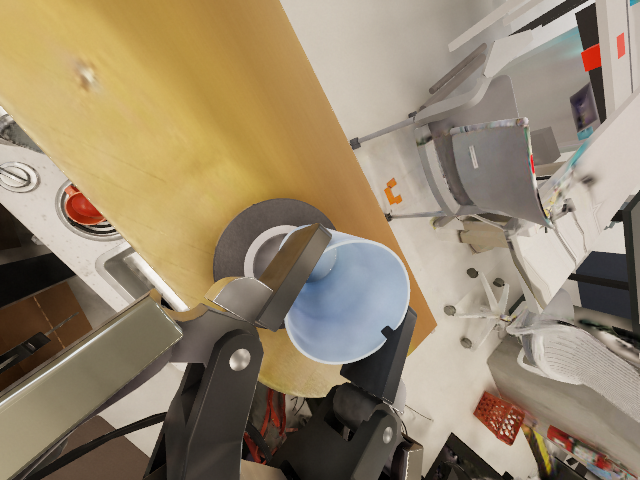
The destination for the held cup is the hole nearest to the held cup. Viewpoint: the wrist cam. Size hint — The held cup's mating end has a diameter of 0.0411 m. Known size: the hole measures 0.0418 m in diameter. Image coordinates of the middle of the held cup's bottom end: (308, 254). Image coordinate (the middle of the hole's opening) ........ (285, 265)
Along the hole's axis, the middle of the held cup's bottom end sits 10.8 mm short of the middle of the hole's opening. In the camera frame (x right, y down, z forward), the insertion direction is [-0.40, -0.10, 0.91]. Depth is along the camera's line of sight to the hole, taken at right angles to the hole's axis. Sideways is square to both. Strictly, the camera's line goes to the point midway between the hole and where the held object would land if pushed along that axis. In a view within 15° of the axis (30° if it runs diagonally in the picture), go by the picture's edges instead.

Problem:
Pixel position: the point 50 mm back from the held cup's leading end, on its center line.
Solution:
(337, 287)

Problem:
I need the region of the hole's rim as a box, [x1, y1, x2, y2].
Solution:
[252, 233, 315, 296]

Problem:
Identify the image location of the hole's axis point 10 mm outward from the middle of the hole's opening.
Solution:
(290, 268)

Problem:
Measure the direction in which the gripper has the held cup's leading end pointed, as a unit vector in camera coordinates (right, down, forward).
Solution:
[-0.29, -0.22, 0.93]

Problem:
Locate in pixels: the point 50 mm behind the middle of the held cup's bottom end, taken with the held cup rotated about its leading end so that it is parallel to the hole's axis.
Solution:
(350, 272)

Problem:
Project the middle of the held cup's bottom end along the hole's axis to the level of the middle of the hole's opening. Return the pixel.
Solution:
(302, 252)

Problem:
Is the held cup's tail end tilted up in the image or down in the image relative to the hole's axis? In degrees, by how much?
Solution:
Down, 9 degrees

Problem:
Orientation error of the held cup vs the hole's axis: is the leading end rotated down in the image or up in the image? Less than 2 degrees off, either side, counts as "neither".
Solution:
Up

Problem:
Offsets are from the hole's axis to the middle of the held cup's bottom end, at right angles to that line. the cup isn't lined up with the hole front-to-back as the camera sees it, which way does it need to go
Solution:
forward, toward the camera

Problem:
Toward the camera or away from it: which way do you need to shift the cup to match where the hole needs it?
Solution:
Toward
